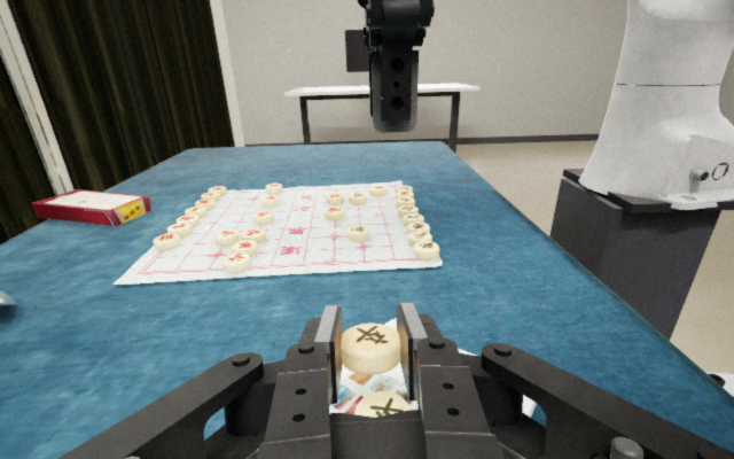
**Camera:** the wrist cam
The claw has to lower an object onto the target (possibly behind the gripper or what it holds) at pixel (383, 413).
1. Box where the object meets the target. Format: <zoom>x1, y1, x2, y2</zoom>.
<zoom>300, 269, 490, 459</zoom>
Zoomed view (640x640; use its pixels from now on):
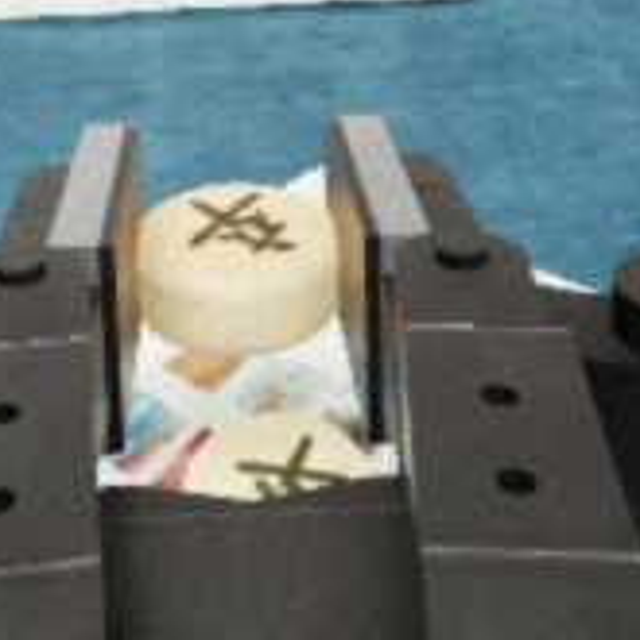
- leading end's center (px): (238, 300)
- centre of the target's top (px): (280, 486)
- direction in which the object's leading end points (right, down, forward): [0.03, 0.97, 0.22]
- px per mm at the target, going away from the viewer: 6.8
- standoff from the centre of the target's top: 26 mm
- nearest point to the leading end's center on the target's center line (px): (279, 332)
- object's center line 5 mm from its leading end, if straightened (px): (237, 269)
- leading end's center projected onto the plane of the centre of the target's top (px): (242, 453)
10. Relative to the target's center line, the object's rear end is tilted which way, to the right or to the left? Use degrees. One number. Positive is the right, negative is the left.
-1
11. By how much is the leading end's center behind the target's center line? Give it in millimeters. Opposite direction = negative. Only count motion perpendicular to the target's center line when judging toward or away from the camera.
5
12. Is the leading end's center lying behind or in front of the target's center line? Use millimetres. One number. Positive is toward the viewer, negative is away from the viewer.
-5
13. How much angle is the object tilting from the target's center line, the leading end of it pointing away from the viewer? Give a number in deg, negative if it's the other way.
-11
